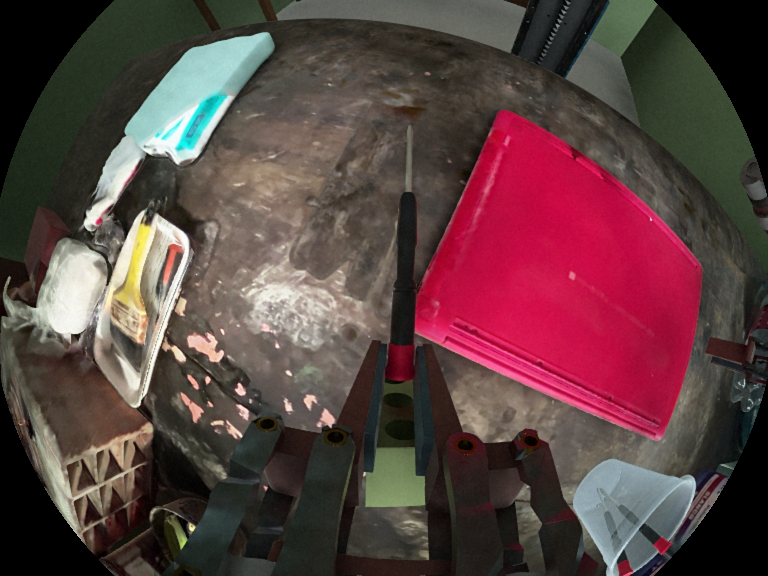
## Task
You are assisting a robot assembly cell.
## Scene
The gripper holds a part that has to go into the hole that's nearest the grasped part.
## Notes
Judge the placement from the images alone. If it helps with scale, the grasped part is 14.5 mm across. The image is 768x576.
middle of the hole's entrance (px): (397, 399)
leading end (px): (399, 376)
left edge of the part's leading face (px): (383, 375)
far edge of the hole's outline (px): (398, 392)
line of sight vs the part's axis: 71.8°
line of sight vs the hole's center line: 60.0°
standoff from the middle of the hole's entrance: 17 mm
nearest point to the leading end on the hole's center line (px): (399, 369)
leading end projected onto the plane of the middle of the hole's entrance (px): (397, 407)
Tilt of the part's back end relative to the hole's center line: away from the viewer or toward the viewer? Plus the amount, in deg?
away, 6.7°
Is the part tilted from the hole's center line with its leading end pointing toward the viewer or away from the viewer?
toward
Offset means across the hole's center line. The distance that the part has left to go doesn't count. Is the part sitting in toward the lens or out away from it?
in
